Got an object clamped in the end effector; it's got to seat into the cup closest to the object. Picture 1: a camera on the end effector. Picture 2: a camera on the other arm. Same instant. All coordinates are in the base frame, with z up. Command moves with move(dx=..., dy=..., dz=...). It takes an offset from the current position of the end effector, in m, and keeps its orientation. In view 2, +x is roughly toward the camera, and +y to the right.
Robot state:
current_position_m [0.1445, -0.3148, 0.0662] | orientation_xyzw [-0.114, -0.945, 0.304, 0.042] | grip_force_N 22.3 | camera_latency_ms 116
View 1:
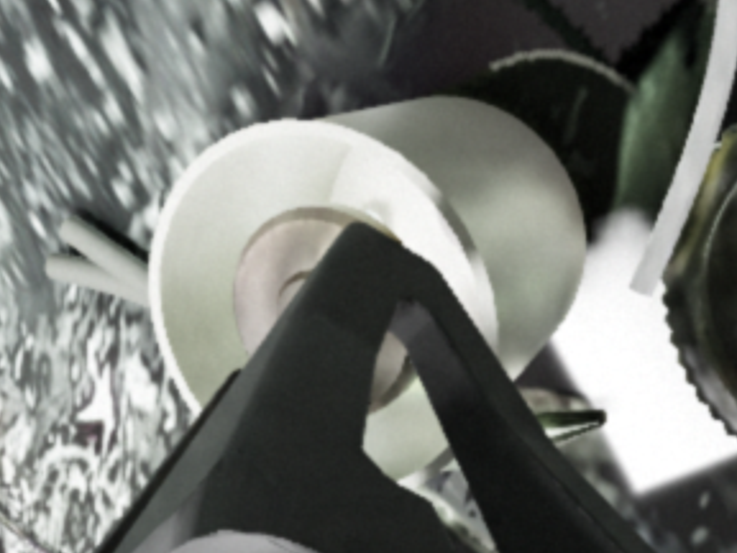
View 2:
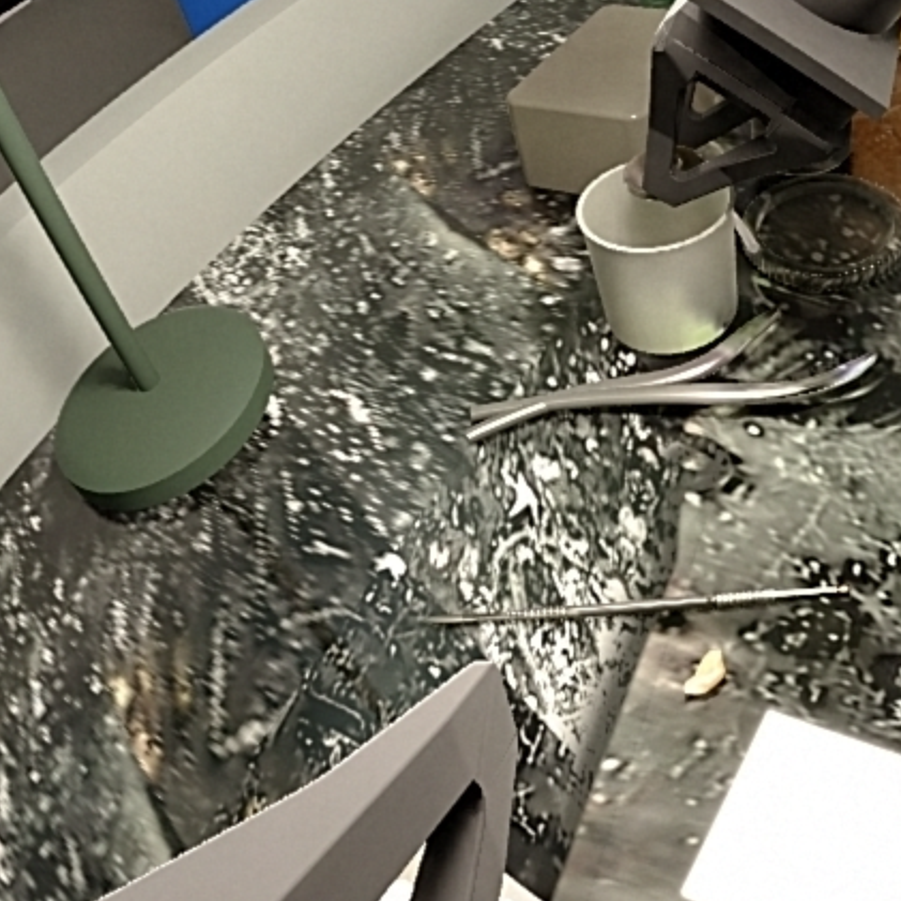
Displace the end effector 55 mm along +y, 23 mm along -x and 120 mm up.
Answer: move(dx=-0.0230, dy=0.0550, dz=0.1200)
